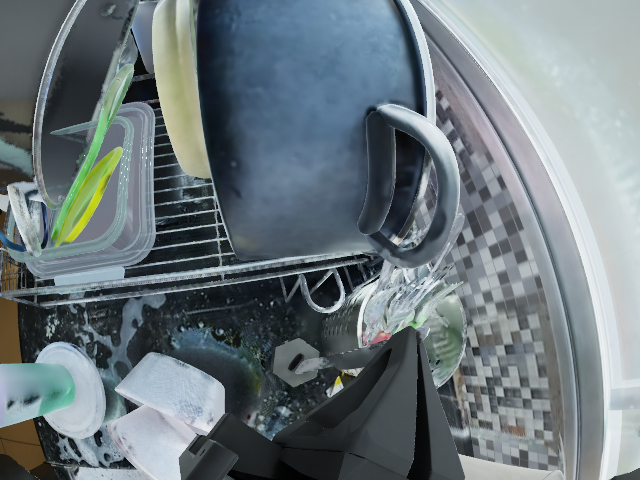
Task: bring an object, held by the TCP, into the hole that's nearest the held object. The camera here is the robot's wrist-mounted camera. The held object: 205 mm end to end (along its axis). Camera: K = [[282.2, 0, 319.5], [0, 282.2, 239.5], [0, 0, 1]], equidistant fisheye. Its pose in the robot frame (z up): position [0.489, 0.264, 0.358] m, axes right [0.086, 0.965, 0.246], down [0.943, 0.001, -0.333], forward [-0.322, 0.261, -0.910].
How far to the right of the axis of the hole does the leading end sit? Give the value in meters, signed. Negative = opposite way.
+0.0022
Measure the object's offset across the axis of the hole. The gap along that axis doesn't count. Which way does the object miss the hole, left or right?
right
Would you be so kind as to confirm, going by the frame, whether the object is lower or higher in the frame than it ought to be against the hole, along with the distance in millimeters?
Lower, 5.2 mm
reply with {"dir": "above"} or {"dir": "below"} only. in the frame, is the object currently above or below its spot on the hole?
{"dir": "below"}
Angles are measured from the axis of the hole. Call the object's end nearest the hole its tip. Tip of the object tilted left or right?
Left
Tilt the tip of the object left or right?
Right
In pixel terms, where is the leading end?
[298, 367]
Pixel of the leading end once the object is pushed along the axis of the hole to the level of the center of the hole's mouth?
[298, 367]
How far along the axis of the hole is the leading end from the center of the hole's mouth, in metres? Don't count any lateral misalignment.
Unclear when looking along the axis: roughly 0.0000 to 0.0100 m. A side view would help.
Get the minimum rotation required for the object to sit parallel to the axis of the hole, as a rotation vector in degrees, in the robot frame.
[6, 8, 0]
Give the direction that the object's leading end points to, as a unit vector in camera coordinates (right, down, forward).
[-0.33, 0.46, 0.83]
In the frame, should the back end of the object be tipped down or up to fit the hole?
down
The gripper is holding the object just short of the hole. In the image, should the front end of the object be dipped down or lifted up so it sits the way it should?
up
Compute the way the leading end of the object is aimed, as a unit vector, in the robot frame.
[0.14, -0.10, -0.99]
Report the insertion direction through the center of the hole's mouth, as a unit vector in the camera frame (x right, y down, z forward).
[-0.25, 0.33, 0.91]
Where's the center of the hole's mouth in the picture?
[296, 362]
